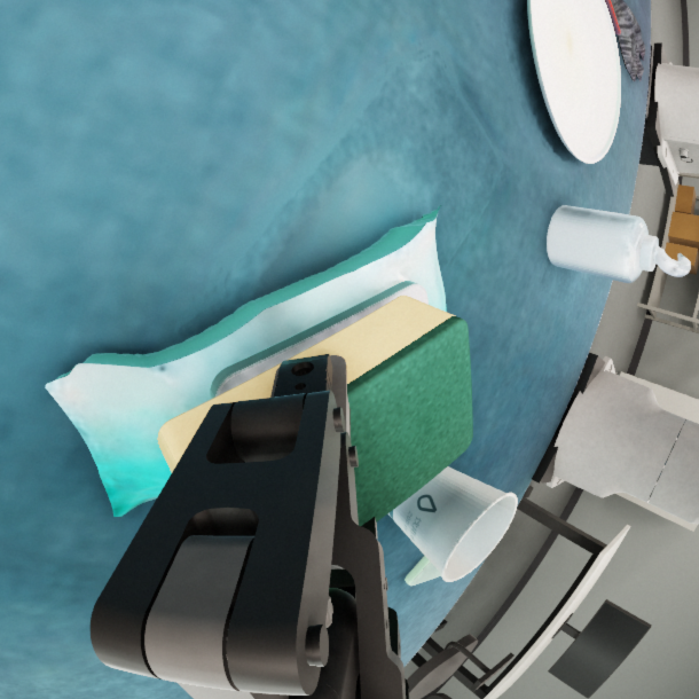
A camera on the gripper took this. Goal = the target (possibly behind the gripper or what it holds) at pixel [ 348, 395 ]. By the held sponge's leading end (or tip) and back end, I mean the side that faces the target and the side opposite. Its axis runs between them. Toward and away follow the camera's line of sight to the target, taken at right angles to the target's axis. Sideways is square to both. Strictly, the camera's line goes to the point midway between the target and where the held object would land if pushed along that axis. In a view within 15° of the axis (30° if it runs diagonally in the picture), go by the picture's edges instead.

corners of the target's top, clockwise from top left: (209, 386), (428, 274), (438, 396), (262, 510)

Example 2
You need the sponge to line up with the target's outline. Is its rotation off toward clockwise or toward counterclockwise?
It's off toward counterclockwise.

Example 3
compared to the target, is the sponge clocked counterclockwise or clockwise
counterclockwise
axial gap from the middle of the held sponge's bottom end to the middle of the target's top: 11.0 mm
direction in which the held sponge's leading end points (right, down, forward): [-0.50, -0.19, 0.84]
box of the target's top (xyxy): [209, 274, 438, 510]
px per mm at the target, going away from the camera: 1.6
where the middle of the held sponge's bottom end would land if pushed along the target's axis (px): (299, 411)

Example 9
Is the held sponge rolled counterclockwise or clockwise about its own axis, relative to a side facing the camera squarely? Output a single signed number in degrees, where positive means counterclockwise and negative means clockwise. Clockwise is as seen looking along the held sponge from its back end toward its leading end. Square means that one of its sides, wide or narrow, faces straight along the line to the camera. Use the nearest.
-22

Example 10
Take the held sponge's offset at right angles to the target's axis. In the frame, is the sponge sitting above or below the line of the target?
Below

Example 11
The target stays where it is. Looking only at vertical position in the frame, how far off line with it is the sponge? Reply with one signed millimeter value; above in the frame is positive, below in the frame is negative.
-17.4 mm
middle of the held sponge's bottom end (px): (313, 424)

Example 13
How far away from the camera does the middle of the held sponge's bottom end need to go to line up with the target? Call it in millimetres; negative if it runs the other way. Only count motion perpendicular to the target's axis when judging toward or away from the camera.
+16.5

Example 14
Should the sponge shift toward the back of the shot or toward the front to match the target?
Toward the back
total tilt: 0°
